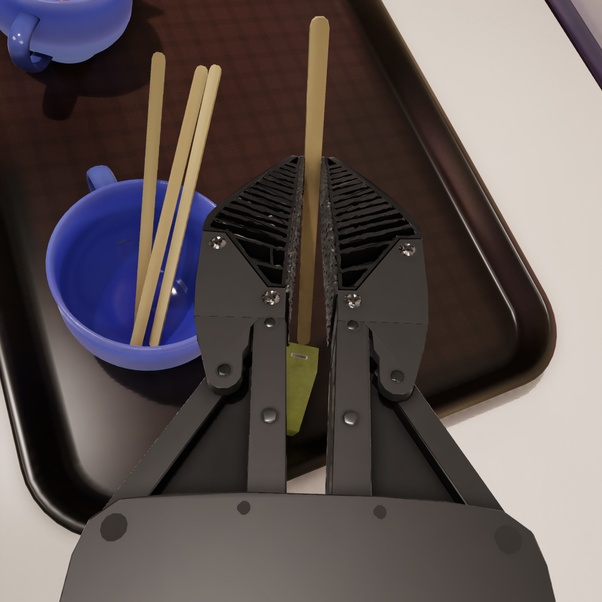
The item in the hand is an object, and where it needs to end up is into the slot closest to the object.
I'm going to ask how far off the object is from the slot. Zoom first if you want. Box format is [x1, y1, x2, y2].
[270, 280, 370, 380]
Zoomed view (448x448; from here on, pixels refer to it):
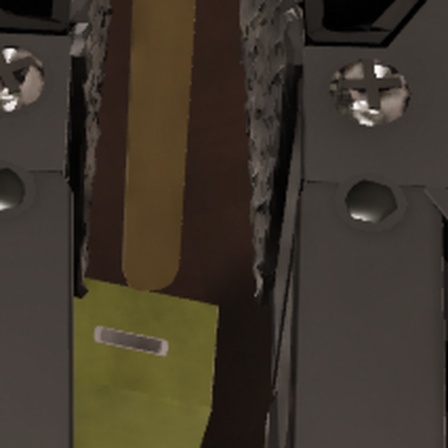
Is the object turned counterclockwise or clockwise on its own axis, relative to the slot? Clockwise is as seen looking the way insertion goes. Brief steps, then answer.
Across its leading end, its midline runs from (125, 288) to (173, 284)
Matched to the slot, that would run from (125, 284) to (173, 288)
So it's rolled about 14° counterclockwise
Final answer: Counterclockwise
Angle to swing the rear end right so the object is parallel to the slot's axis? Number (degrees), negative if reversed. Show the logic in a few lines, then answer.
Leading end at (149, 286)
30 mm back along its center line: (160, 74)
If it were straight, that would be at (213, 52)
The difference has a component of 45.3 px left
At about 10.36 px/mm, that's 45.3 / 10.36 = 4.4 mm
Its rear end leans asin(4.4 / 30) = 8° that way, so its leading end points right
Final answer: 8
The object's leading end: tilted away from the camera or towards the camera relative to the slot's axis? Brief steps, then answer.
Leading end at (149, 286)
30 mm back along its center line: (160, 74)
If it were straight, that would be at (213, 52)
The difference has a component of 28.4 px towards the camera
At about 5.67 px/mm, that's 28.4 / 5.67 = 5.0 mm
Its rear end leans asin(5.0 / 30) = 10° that way, so its leading end points away from the camera
Final answer: Away
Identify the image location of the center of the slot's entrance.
(131, 340)
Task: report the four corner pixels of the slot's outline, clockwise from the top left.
(100, 327), (162, 340), (161, 354), (98, 340)
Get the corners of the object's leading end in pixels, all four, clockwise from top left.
(124, 283), (172, 279), (174, 288), (126, 293)
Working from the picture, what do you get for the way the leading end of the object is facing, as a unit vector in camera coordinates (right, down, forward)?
[-0.03, 0.73, 0.68]
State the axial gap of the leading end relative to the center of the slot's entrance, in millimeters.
8.1
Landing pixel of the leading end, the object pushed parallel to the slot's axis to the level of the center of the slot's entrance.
(133, 343)
